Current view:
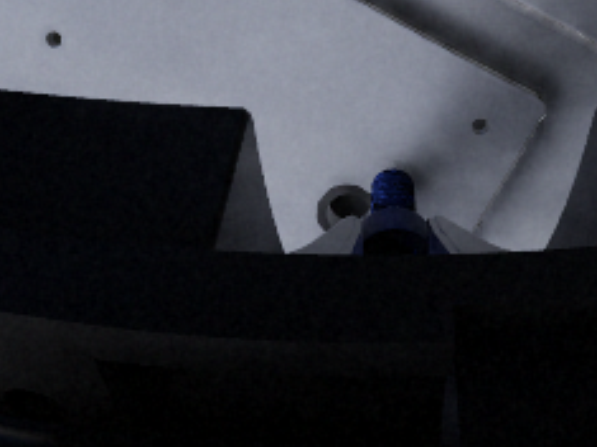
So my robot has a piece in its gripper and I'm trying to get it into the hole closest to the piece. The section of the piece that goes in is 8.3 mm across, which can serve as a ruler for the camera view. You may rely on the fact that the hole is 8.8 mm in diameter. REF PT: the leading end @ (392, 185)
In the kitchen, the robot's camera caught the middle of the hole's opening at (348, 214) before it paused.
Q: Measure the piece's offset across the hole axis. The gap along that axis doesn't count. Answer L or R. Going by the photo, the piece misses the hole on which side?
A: R
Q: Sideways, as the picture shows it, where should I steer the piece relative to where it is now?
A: Further left
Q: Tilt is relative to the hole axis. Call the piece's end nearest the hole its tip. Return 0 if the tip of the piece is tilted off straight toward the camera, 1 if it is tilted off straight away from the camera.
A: 0
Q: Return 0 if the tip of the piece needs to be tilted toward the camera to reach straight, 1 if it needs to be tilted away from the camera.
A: 1
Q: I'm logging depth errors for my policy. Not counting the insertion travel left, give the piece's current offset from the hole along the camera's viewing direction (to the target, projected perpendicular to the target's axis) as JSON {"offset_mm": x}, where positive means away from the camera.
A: {"offset_mm": -6.7}
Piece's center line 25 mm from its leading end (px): (395, 250)
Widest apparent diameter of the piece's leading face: 43 px
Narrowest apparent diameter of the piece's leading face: 36 px
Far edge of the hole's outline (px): (348, 234)
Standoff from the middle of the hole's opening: 1.2 mm
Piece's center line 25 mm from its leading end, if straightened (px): (395, 223)
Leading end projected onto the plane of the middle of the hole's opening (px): (392, 183)
